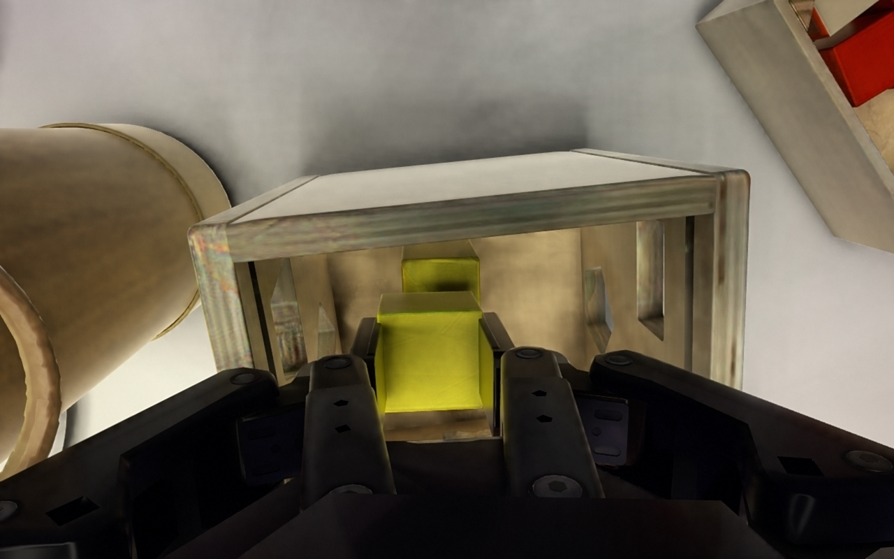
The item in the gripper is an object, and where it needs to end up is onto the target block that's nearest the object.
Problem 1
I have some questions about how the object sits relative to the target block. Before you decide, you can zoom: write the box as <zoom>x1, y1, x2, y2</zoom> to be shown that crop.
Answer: <zoom>370, 210, 570, 410</zoom>
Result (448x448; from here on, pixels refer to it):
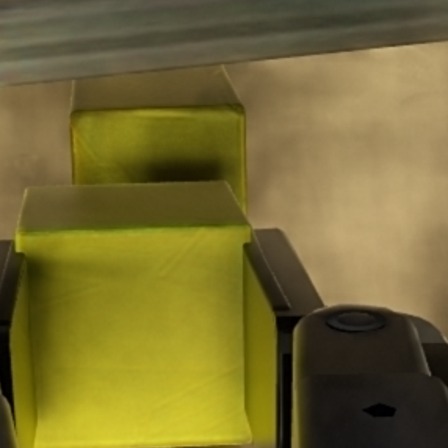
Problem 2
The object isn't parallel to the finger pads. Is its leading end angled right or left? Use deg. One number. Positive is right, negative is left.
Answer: 0
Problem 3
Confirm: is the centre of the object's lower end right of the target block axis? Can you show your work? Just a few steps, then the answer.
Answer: Leading end at (129, 279), target block at (160, 193)
Gap along the axis ≈ 28.1 mm
Pushed straight on, it lands at (125, 220)
Its miss has a component of 37.4 px left
Scale that way ≈ 5.99 px/mm
Offset = 37.4 / 5.99 = 6.2 mm
Answer: no
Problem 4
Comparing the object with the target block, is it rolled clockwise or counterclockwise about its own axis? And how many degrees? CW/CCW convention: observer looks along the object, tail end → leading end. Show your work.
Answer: Across its leading end, its midline runs from (28, 283) to (228, 276)
Matched to the target block, that would run from (28, 284) to (228, 274)
So it's rolled about 1° clockwise
Answer: clockwise, 1 degree
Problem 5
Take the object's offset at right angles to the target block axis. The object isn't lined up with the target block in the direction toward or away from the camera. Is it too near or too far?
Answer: Too far
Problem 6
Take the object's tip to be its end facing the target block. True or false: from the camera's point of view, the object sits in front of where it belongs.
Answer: False
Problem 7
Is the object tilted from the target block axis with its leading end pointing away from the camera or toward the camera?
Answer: away
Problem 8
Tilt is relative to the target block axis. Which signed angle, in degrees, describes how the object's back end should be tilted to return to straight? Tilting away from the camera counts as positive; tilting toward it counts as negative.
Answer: +4°
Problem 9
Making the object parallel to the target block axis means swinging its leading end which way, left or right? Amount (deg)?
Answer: right, 1 degree
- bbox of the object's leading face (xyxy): [24, 179, 229, 377]
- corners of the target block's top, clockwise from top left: (68, 112), (246, 104), (249, 271), (76, 279)
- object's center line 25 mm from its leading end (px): (135, 333)
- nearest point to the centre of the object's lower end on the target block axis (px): (168, 248)
